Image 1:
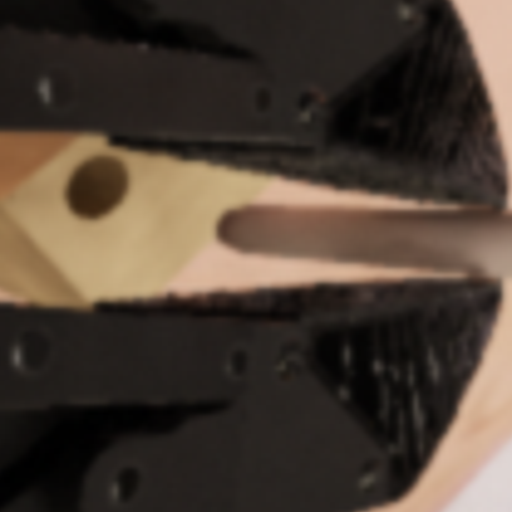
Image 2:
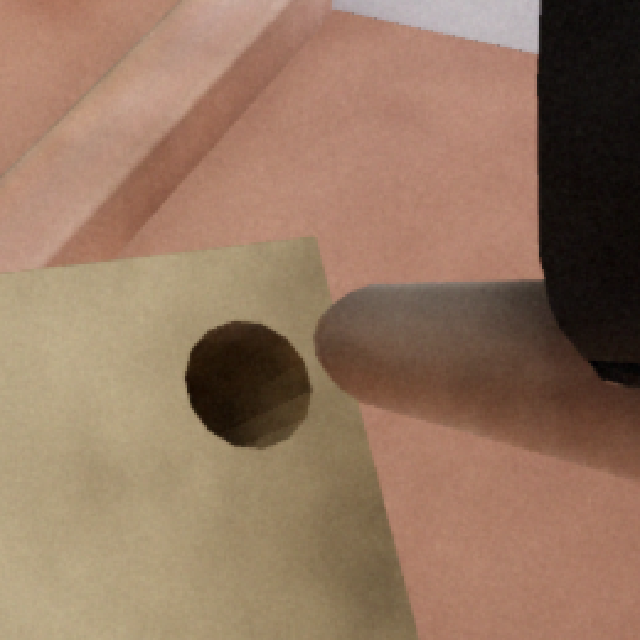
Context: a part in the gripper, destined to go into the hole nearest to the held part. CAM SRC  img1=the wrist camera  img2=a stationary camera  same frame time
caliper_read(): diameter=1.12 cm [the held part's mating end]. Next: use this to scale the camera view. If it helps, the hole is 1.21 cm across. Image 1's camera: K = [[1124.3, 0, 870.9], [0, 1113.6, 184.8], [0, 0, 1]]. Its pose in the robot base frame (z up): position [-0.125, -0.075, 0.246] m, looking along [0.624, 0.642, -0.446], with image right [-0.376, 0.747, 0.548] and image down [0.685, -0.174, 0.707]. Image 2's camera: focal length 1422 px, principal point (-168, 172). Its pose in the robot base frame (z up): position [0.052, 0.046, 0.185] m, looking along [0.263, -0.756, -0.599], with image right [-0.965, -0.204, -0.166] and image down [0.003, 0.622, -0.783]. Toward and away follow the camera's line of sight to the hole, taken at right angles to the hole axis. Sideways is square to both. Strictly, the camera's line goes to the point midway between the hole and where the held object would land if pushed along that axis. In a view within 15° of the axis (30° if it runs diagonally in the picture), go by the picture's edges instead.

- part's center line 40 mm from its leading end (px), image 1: (451, 241)

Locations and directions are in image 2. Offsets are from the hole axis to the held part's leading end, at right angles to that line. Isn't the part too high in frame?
No
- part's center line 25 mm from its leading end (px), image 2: (562, 367)
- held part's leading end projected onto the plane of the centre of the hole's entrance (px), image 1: (110, 187)
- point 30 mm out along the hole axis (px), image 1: (233, 233)
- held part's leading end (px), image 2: (352, 341)
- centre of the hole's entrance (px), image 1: (98, 187)
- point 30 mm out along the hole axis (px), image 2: (390, 306)

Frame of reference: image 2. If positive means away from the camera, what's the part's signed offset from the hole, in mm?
-2.2 mm

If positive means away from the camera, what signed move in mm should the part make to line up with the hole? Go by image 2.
+2.2 mm

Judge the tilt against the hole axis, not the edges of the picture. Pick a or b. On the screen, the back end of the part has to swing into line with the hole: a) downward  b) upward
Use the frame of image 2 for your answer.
b
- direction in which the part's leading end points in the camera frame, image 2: [-0.12, 0.06, 0.99]
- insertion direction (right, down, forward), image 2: [-0.08, 0.33, 0.94]
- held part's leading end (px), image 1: (227, 228)
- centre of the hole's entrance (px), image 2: (248, 383)
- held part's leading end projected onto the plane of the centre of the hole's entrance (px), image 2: (233, 403)
